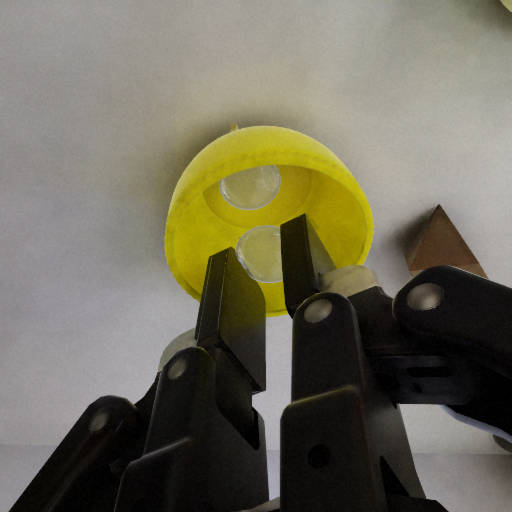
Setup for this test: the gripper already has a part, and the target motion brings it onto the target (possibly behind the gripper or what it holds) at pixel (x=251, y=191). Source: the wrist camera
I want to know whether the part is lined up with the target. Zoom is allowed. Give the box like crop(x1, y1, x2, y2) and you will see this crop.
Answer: crop(210, 160, 350, 300)
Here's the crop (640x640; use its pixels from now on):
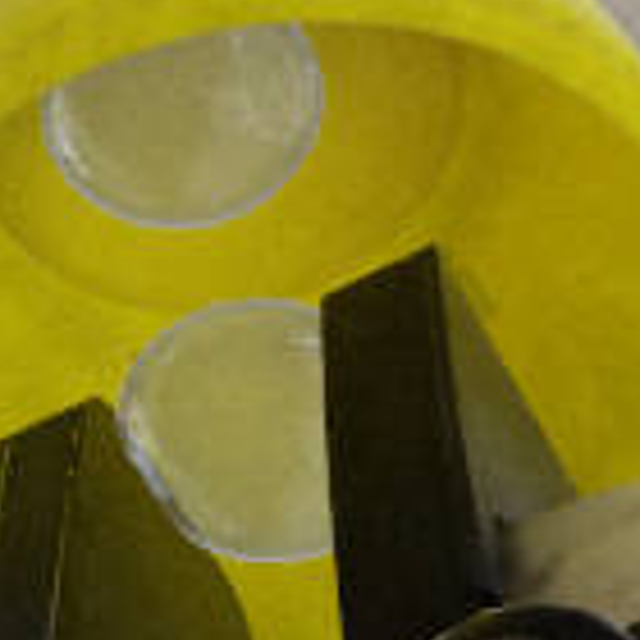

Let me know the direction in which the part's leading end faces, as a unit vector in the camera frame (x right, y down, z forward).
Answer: [-0.05, -0.63, 0.78]

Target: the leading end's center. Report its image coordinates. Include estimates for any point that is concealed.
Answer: (263, 409)

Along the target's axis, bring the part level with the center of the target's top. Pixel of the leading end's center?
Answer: (229, 237)

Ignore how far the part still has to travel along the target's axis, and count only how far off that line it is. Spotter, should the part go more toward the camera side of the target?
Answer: Yes

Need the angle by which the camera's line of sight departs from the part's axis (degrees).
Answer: 38°

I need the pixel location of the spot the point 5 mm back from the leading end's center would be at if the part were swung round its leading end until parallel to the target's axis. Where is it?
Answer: (273, 461)

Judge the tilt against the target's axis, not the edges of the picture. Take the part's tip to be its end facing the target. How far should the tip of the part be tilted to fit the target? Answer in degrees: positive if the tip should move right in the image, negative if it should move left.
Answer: -3°

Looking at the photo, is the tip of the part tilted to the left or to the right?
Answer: To the right.

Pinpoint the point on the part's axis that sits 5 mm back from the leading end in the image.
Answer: (268, 459)

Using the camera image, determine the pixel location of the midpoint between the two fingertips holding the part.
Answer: (280, 462)

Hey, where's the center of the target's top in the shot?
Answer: (189, 144)
